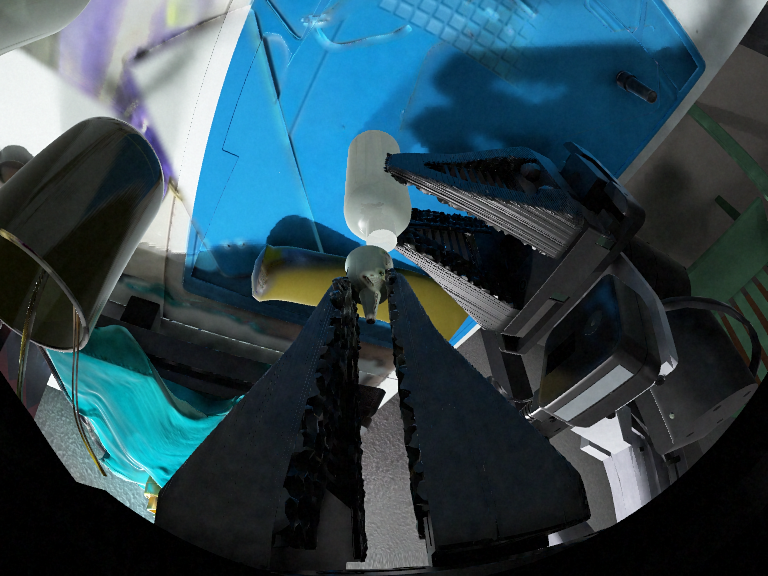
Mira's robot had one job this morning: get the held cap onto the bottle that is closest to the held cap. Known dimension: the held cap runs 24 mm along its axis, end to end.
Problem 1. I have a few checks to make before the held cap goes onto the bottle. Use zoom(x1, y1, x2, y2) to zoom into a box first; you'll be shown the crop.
zoom(280, 170, 470, 360)
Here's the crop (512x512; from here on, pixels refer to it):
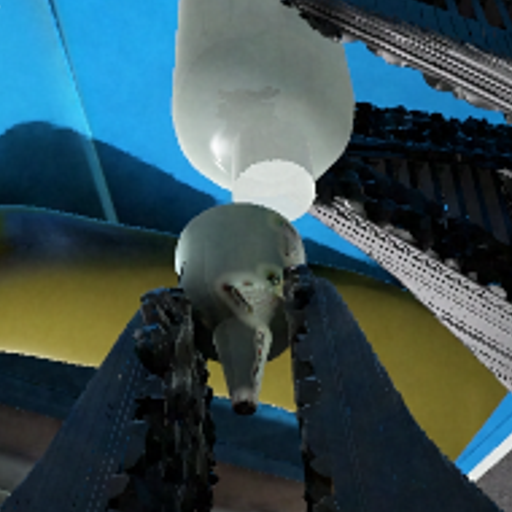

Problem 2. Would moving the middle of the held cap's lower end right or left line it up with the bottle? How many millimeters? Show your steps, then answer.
Leading end at (240, 254), bottle at (274, 193)
Gap along the axis ≈ 15.2 mm
Pushed straight on, it lands at (237, 173)
Its miss has a component of 35.7 px left
Scale that way ≈ 7.81 px/mm
Offset = 35.7 / 7.81 = 4.6 mm
Answer: right, 4.6 mm

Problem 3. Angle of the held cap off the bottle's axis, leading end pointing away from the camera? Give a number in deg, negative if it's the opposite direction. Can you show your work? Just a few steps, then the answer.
Leading end at (240, 254)
20 mm back along its center line: (242, 379)
If it were straight, that would be at (245, 388)
The difference has a component of 8.3 px towards the camera
At about 6.36 px/mm, that's 8.3 / 6.36 = 1.3 mm
Its tail end leans asin(1.3 / 20) = 4° that way, so its leading end points away from the camera
Answer: 4

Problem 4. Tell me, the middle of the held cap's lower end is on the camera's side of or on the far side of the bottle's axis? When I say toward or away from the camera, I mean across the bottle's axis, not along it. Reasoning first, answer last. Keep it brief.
Leading end at (240, 254), bottle at (274, 193)
Gap along the axis ≈ 15.2 mm
Pushed straight on, it lands at (237, 173)
Its miss has a component of 22.3 px towards the camera
Scale that way ≈ 6.09 px/mm
Offset = 22.3 / 6.09 = 3.7 mm
Answer: camera's side

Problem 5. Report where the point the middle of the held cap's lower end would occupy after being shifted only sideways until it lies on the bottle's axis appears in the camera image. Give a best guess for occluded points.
(280, 274)
